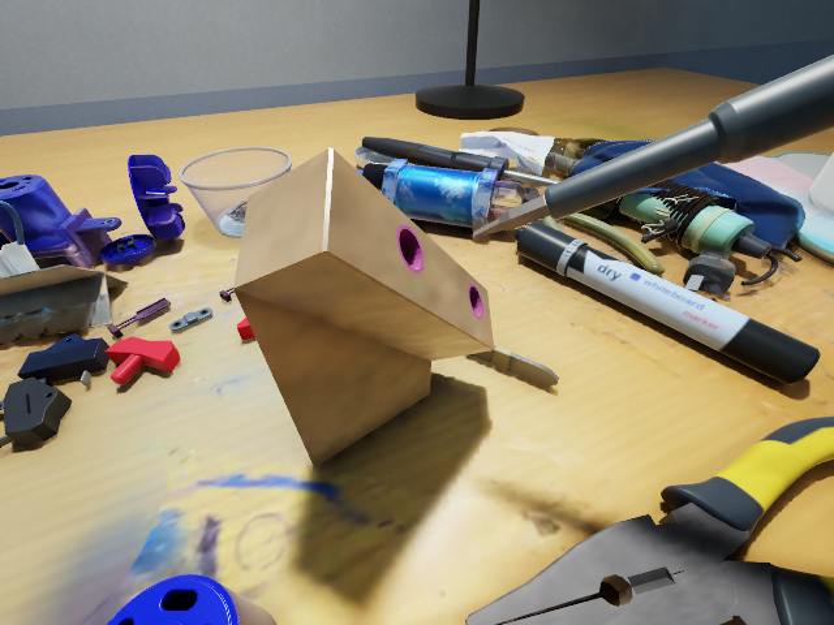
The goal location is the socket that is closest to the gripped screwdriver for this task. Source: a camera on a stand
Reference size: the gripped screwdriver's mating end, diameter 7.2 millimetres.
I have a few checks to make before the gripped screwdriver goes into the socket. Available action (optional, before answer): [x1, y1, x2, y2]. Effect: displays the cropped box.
[370, 60, 670, 360]
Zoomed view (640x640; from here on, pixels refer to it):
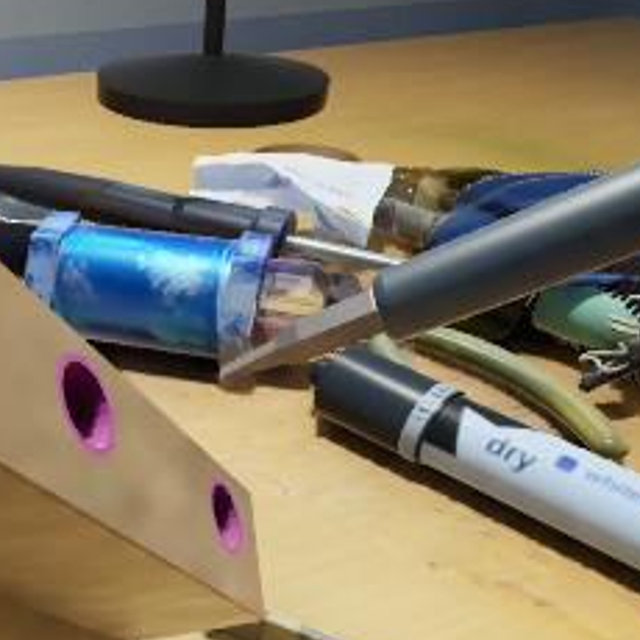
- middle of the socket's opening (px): (87, 404)
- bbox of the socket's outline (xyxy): [62, 360, 110, 447]
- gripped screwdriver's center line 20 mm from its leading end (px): (407, 299)
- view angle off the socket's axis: 63 degrees
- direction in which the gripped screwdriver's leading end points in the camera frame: [-0.84, 0.26, 0.48]
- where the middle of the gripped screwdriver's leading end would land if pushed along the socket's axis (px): (127, 406)
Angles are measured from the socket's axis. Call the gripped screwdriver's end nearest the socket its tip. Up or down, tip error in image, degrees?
Down 2°
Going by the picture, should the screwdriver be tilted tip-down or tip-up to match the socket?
tip-up
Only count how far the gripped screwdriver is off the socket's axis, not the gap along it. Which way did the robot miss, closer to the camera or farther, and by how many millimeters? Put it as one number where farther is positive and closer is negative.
+9.7 mm
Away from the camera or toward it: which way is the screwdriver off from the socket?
away
